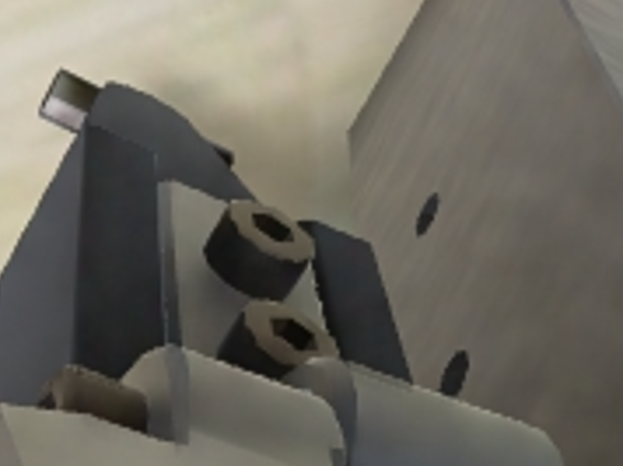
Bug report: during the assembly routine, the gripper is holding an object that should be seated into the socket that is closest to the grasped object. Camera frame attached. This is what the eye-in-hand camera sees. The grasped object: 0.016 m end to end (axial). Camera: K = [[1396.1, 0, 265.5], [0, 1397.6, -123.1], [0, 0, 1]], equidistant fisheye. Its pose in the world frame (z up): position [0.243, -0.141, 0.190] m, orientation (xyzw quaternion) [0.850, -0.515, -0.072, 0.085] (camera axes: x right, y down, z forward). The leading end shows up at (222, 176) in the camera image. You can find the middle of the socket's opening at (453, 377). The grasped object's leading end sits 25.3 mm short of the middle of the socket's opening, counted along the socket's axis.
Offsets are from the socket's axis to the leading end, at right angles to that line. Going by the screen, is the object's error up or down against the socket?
The error is up on the screen.

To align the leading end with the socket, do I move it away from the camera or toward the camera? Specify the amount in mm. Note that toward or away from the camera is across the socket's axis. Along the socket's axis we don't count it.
3.5 mm toward

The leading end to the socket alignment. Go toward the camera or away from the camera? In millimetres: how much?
3.5 mm toward

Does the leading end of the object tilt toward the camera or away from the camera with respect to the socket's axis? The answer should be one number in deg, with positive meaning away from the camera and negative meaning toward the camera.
4

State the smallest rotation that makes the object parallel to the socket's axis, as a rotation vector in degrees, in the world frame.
[-4, 0, 1]

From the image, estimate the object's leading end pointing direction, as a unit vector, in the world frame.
[-0.02, -1.00, -0.07]

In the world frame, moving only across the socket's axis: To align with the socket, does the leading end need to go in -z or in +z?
+z

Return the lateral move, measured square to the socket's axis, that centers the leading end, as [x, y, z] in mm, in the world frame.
[-5.2, 0.0, 6.5]
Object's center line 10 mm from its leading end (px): (117, 125)
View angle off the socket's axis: 70°
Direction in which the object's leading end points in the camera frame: [0.88, 0.46, 0.14]
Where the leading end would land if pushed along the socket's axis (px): (477, 294)
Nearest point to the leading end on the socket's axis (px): (188, 258)
